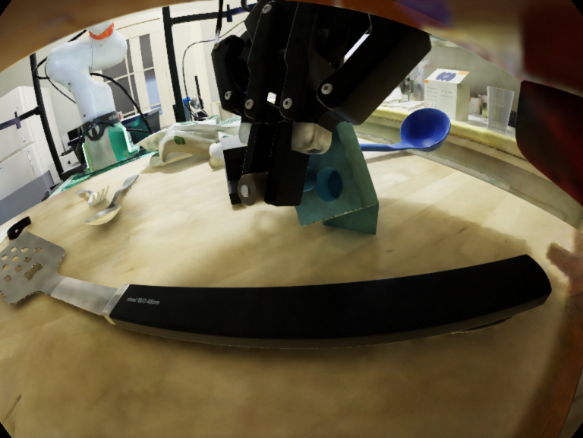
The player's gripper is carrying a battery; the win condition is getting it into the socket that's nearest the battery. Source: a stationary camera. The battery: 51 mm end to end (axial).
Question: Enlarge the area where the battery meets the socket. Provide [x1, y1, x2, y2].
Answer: [240, 90, 390, 240]
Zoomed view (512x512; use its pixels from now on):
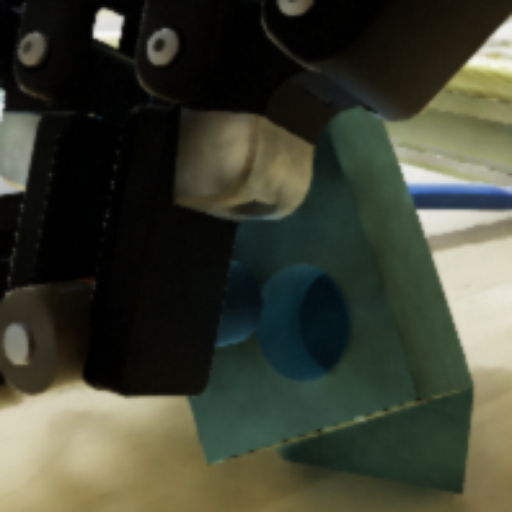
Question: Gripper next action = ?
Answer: Swing the battery's rear end 4° toward the top of the picture, pivoting on its leading end. Shift the battery 3.9 mm toward the bottom of the picture and 12.8 mm nearer to the camera. Then push it straight in.
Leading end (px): (234, 301)
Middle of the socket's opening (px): (300, 322)
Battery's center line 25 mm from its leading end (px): (139, 312)
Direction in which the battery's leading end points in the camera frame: [0.63, -0.20, 0.75]
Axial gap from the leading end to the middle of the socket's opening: 0.5 mm
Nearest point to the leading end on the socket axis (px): (299, 322)
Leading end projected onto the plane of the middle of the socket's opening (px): (236, 301)
